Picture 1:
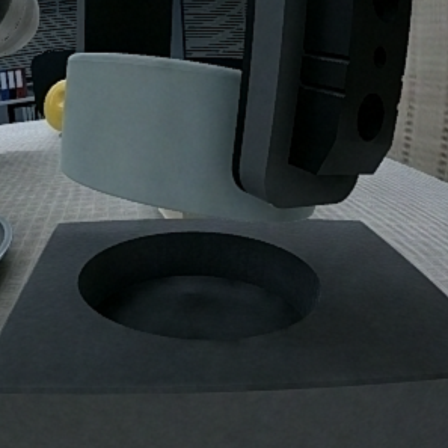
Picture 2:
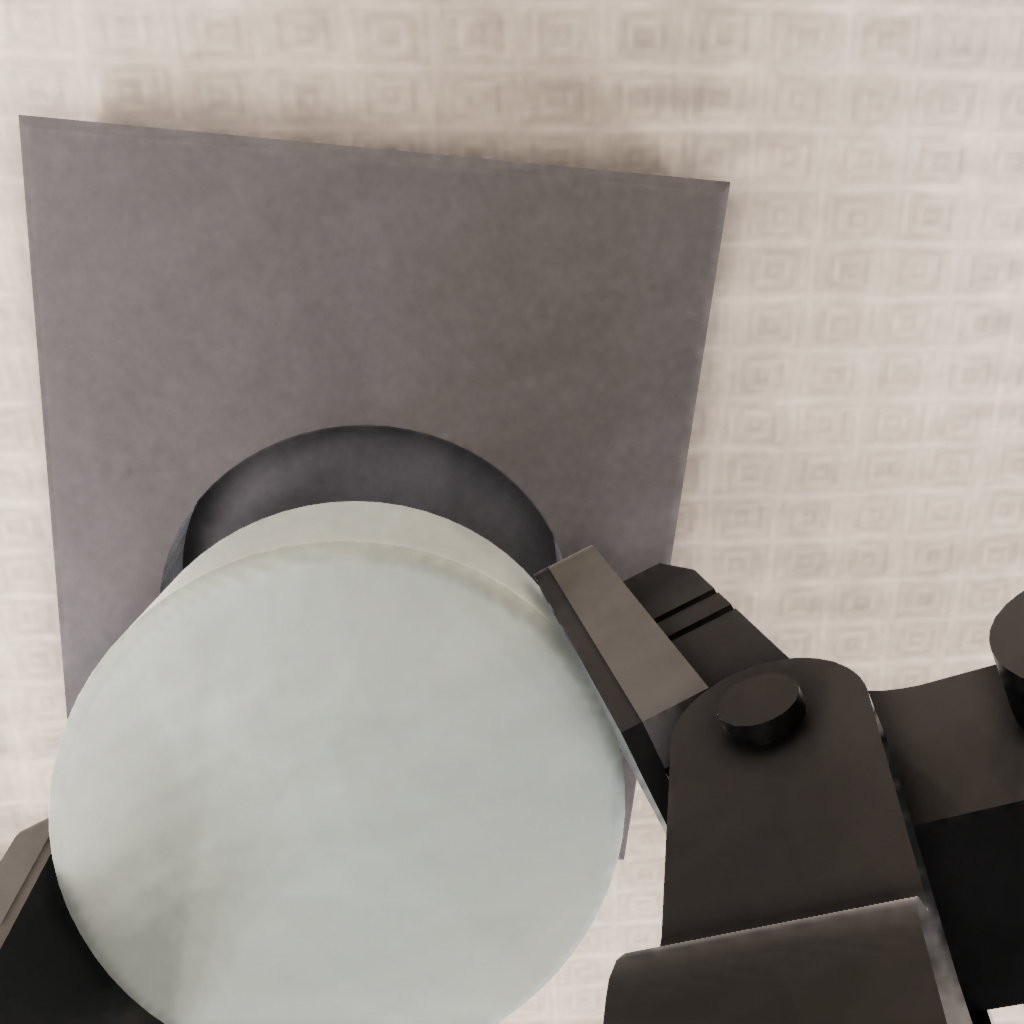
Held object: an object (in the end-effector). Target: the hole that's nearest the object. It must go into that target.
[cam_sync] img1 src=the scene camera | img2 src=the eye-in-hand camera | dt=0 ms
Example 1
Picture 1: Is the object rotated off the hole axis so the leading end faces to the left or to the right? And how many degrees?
10 deg left
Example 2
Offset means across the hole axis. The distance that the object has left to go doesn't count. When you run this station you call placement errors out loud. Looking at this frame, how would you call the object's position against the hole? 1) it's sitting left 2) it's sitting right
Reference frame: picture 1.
1
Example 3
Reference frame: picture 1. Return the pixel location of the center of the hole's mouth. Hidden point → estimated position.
(199, 272)
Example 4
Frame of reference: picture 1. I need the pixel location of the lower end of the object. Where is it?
(188, 178)
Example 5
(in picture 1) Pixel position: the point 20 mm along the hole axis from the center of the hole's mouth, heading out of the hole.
(201, 183)
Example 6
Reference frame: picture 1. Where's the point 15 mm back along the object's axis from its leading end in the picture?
(199, 106)
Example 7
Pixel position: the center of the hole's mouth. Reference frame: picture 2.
(369, 621)
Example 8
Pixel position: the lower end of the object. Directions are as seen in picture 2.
(357, 726)
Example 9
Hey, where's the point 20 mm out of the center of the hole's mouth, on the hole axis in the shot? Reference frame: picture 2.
(362, 702)
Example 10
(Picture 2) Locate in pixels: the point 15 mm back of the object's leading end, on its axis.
(350, 788)
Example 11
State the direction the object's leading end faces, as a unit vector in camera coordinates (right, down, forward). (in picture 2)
[-0.11, -0.18, 0.98]
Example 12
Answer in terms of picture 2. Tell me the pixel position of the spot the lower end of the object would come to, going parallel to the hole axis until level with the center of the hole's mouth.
(366, 639)
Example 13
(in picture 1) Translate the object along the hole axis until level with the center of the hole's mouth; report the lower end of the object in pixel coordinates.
(188, 272)
